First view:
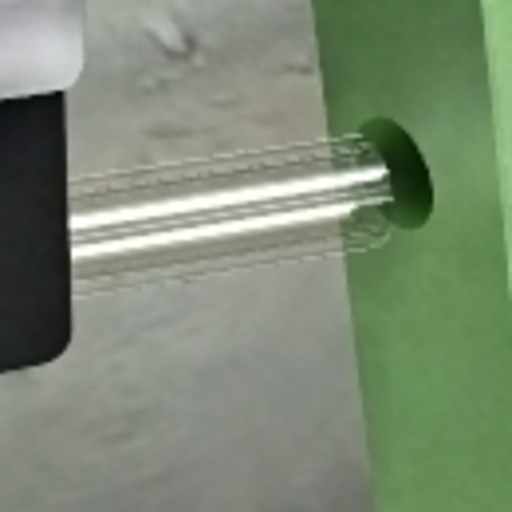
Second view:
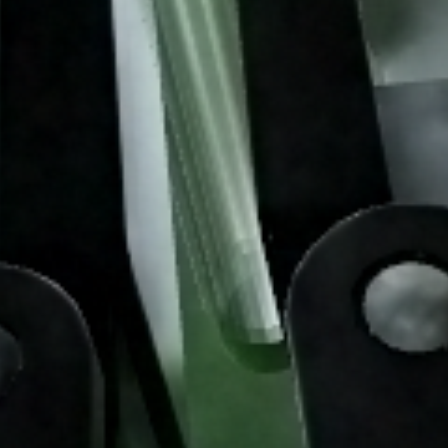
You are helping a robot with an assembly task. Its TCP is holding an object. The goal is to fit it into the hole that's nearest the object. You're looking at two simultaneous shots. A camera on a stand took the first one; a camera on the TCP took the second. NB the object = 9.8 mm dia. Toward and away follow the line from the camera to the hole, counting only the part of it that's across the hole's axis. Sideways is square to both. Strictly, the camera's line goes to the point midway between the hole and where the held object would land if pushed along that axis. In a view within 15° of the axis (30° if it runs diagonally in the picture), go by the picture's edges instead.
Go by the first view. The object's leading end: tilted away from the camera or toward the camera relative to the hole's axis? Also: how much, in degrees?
Toward, 8°
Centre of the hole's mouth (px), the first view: (393, 173)
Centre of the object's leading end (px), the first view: (370, 190)
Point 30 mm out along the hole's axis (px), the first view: (104, 300)
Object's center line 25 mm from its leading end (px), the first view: (92, 235)
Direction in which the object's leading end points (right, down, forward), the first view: [0.90, -0.12, 0.42]
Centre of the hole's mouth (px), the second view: (278, 315)
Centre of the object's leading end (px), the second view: (261, 290)
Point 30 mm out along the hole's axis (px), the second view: (123, 69)
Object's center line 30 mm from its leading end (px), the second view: (204, 49)
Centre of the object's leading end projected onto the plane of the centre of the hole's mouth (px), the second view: (274, 311)
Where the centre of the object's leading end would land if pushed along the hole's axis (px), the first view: (396, 179)
